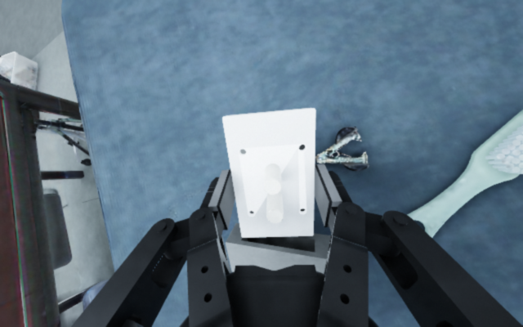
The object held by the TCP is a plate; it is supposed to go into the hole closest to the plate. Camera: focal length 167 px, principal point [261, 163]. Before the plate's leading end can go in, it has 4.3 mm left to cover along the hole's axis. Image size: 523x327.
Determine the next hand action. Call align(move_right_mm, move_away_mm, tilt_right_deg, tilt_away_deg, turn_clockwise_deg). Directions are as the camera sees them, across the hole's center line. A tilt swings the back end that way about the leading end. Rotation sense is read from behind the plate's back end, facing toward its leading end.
align(0.0, -3.8, 0, -4, 12)

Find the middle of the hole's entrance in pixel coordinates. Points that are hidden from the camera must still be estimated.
[277, 240]

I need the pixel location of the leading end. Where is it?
[276, 232]

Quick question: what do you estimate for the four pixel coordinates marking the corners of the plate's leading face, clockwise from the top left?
[243, 229], [311, 227], [313, 236], [241, 238]

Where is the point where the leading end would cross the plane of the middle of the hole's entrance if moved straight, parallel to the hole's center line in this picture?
[277, 236]

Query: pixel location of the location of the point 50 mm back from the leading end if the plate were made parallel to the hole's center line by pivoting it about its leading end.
[273, 181]
